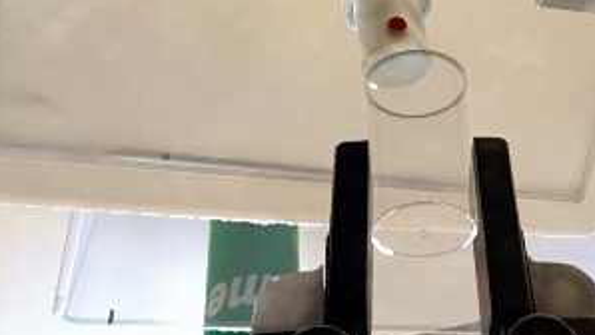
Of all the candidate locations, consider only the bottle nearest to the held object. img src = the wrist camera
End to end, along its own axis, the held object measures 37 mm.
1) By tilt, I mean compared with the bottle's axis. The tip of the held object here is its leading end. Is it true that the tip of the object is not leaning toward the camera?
Yes
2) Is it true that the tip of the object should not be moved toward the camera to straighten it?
No
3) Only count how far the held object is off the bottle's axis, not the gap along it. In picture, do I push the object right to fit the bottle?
No
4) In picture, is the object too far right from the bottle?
Yes
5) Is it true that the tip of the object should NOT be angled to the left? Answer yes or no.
no
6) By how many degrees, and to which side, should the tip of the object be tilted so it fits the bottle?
3° to the left
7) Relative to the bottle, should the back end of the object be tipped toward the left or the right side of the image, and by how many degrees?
Toward the right side, 3 degrees
